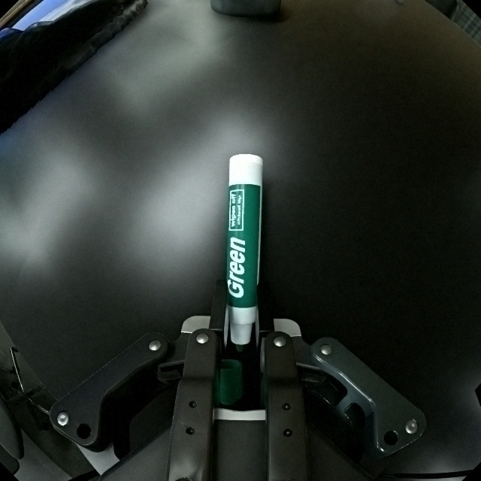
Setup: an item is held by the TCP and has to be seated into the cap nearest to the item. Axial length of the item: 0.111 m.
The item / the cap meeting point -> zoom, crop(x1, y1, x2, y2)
crop(180, 260, 300, 380)
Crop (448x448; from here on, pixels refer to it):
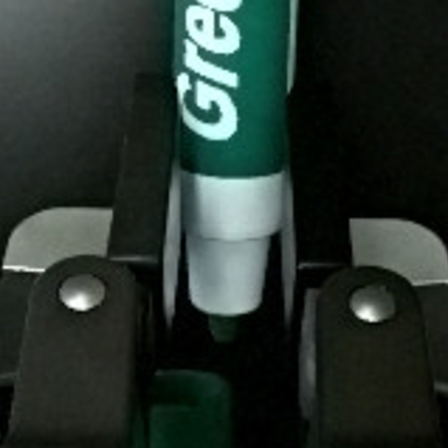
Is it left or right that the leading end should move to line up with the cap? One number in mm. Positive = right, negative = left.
-8
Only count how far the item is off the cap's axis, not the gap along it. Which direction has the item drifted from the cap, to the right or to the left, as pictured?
It has drifted to the right.
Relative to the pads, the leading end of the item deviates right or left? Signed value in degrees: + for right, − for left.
0
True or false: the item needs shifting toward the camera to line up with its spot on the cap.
True
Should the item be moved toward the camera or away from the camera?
toward the camera
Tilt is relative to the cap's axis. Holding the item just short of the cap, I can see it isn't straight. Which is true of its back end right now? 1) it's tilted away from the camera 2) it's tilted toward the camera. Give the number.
2
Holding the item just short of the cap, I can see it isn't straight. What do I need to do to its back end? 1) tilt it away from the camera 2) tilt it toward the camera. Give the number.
1
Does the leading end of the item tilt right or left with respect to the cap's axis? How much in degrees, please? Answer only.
left, 4 degrees
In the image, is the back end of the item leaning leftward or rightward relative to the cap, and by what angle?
Rightward, 4°
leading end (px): (224,339)
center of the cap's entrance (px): (178,387)
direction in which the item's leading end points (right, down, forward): [-0.03, 1.00, 0.01]
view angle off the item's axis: 61 degrees
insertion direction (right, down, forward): [0.04, 0.99, -0.12]
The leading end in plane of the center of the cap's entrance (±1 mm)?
no
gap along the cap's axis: 7 mm
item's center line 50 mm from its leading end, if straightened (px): (210,31)
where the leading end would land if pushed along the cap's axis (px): (226,377)
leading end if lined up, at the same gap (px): (176,348)
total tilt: 9 degrees
